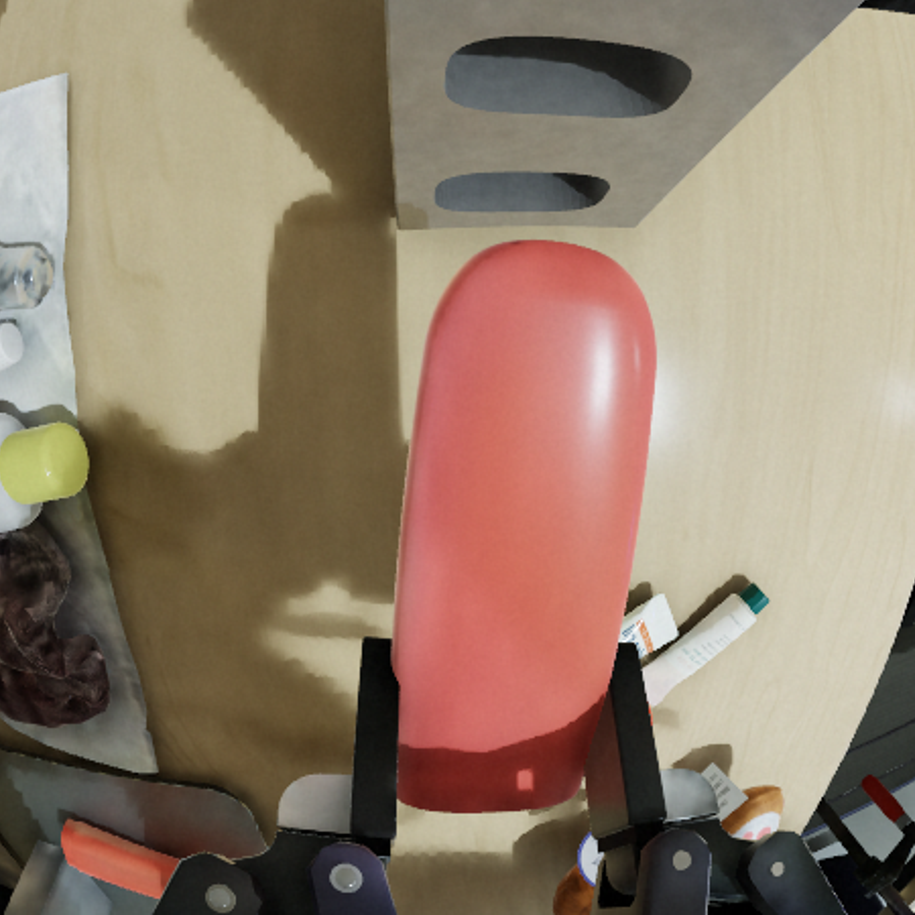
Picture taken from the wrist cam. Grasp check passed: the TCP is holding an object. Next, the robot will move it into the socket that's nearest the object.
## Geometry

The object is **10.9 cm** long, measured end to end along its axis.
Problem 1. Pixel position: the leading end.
(553, 241)

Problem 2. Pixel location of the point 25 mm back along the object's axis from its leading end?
(534, 409)

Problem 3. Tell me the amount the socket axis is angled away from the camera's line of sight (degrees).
53.2

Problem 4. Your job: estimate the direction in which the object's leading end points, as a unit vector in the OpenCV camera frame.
[0.10, -0.96, -0.28]

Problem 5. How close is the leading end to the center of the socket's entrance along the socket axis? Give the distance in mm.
29 mm

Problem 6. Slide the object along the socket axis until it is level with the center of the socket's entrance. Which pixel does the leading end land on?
(532, 82)

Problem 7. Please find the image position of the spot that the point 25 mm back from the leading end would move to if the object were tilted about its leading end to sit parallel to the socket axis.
(570, 415)

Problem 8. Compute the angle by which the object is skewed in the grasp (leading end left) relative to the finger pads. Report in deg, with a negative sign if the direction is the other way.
2.5

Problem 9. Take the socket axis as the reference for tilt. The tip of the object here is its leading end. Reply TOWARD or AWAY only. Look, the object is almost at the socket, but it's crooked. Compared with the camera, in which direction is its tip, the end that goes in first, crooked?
TOWARD

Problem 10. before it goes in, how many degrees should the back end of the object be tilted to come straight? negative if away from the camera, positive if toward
+16.7°

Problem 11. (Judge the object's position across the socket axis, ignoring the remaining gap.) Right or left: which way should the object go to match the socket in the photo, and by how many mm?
Right, 6 mm

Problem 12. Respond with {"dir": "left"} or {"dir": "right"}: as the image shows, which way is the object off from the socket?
{"dir": "left"}
